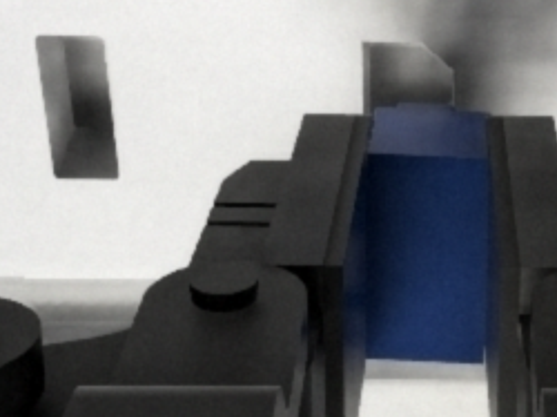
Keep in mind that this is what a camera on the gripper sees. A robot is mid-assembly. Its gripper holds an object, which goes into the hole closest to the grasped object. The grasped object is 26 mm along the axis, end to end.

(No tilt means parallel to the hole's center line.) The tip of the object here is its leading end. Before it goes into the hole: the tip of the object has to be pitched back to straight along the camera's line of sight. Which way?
Toward the lens
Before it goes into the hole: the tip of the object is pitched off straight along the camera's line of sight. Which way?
Away from the lens
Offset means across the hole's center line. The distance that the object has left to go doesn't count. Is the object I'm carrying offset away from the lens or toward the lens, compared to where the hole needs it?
It's offset away from the lens.
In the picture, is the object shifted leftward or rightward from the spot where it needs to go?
It's shifted rightward.
